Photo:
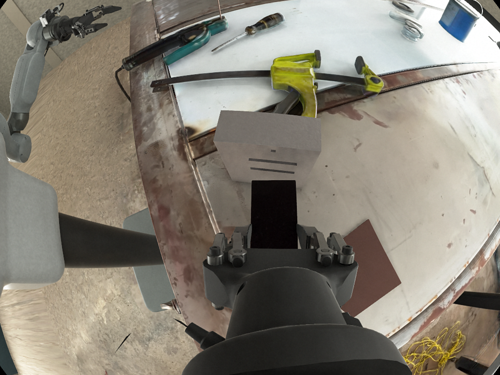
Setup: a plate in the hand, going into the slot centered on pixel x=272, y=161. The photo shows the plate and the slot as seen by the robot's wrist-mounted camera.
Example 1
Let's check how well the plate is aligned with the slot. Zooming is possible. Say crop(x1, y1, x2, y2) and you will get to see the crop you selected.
crop(190, 130, 330, 270)
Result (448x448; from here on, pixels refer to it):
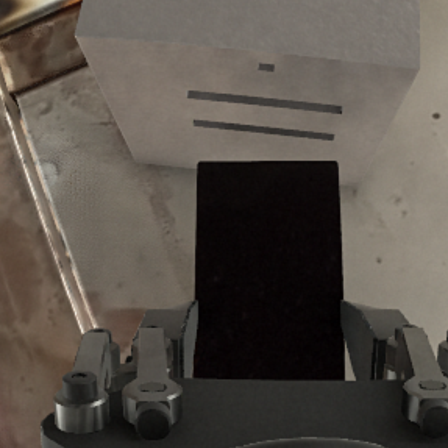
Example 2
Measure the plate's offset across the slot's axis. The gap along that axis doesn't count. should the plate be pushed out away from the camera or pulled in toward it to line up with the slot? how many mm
pulled in toward the camera, 16.3 mm
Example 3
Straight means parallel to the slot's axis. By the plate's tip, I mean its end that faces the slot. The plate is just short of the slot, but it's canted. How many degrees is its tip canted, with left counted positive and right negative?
+7°
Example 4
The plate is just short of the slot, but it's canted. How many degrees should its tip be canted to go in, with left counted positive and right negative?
-7°
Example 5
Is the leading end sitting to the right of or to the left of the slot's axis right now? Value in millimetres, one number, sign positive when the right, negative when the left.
3.5
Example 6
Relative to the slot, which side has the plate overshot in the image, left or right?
Right
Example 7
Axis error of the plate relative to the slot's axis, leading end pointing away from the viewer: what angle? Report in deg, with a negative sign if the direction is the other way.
1
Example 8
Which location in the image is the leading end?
(267, 161)
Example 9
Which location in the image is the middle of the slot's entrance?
(264, 101)
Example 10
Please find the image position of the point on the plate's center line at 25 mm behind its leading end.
(268, 228)
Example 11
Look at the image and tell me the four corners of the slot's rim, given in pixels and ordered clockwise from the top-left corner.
(184, 89), (344, 106), (342, 114), (186, 98)
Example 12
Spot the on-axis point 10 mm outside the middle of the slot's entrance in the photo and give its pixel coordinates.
(261, 128)
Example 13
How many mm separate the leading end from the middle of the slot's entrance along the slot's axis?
16.4 mm
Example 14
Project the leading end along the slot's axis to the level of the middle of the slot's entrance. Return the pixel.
(272, 120)
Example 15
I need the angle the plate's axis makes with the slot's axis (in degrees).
7 degrees
